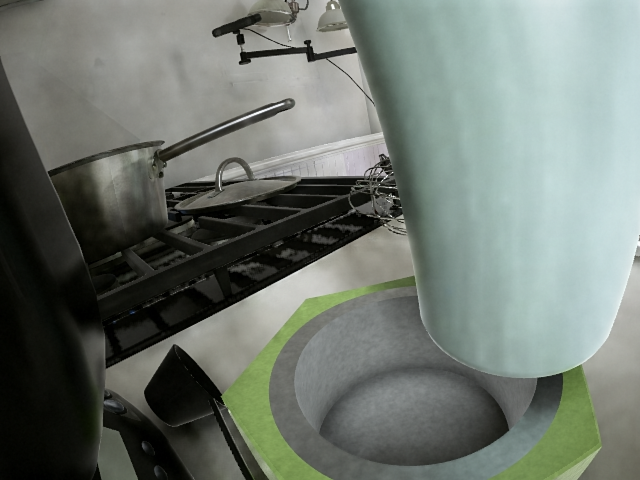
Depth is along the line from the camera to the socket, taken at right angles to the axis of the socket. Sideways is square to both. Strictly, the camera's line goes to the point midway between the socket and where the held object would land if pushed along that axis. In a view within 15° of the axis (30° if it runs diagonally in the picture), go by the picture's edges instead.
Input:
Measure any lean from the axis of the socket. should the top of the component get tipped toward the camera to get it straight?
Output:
yes
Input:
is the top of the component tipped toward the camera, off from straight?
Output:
no
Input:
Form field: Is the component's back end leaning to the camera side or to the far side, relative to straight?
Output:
The back end leans 3° to the far side.
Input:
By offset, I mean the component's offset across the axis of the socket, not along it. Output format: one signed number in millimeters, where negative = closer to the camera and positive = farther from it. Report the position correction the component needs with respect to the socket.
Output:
-14.9
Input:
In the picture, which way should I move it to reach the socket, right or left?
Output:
left
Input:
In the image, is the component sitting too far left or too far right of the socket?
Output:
Right
